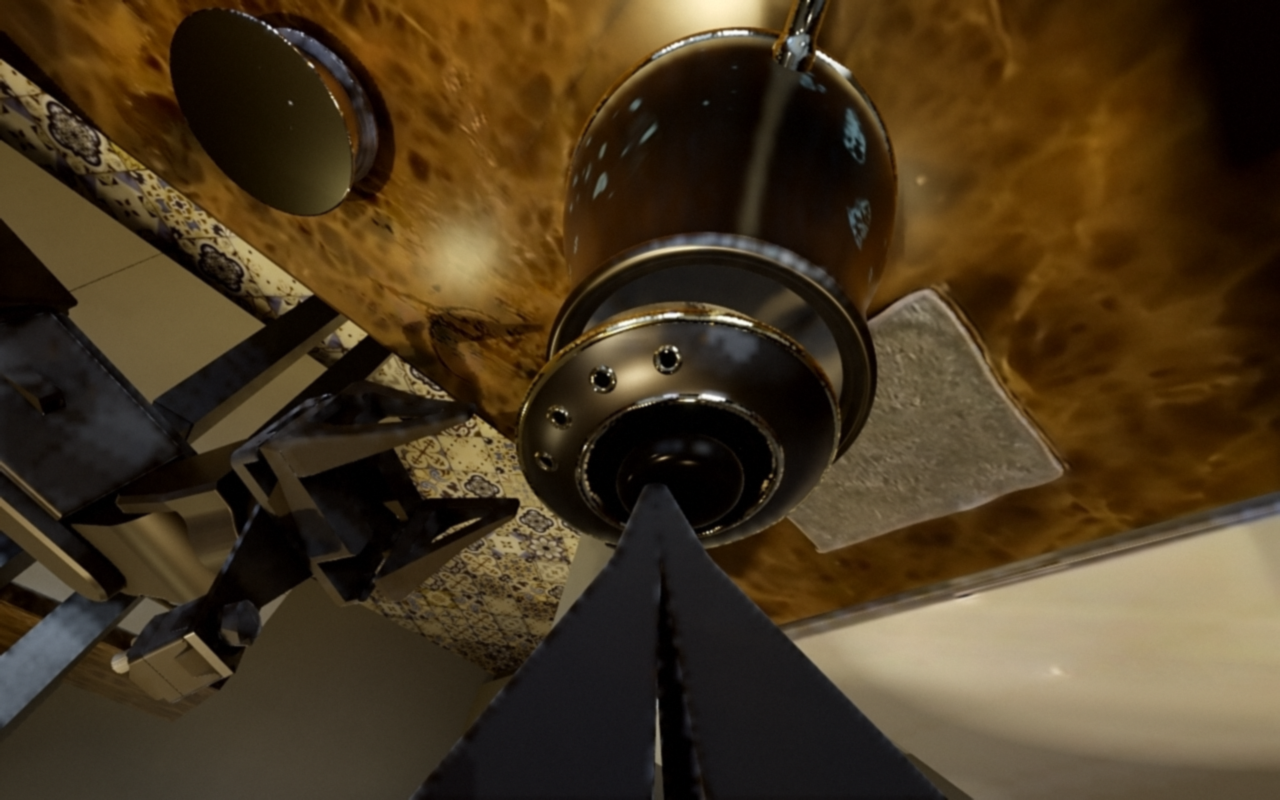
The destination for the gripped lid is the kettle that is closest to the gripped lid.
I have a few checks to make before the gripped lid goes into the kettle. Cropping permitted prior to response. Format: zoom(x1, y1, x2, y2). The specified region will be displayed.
zoom(490, 10, 1110, 630)
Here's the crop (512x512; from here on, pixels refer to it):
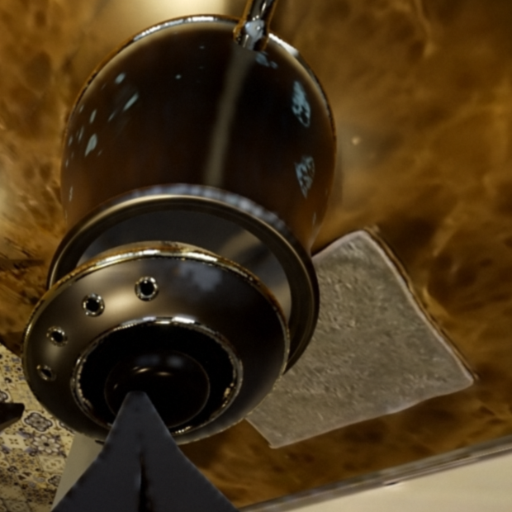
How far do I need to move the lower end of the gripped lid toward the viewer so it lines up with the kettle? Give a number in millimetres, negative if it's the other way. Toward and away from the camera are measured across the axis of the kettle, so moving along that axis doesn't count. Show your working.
Leading end at [151, 336], kettle at [174, 322]
Gap along the axis ≈ 7.7 mm
Pushed straight in, it lands at [153, 321]
Its miss has a component of 2.7 px away from the viewer
Scale that way ≈ 2.28 px/mm
Offset = 2.7 / 2.28 = 1.2 mm
Final answer: 1.2
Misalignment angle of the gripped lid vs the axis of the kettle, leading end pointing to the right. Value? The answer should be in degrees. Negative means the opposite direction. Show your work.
Leading end at [151, 336]
20 mm back along its center line: [155, 380]
If it were straight, that would be at [143, 380]
The difference has a component of 12.4 px to the right
At about 3.45 px/mm, that's 12.4 / 3.45 = 3.6 mm
Its rear end leans asin(3.6 / 20) = 10° that way, so its leading end points to the left
Final answer: -10
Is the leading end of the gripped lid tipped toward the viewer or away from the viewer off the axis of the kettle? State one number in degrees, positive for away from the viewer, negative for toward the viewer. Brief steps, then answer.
If it were straight, the gripped lid would be seen about 41° from end-on
It's seen about 40° from end-on
Its rear end leans 41 - 40 = 1° toward the viewer, so its leading end points away from the viewer
Final answer: 1
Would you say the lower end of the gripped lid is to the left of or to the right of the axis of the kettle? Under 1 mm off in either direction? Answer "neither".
left
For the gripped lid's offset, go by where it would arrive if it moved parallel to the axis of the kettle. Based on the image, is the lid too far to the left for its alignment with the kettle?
Yes
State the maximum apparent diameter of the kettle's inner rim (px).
253
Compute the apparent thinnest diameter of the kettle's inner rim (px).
198
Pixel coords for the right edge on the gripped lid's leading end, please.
[255, 339]
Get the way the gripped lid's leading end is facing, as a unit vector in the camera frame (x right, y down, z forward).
[-0.01, -0.62, 0.79]
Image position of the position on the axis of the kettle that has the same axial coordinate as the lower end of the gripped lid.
[172, 336]
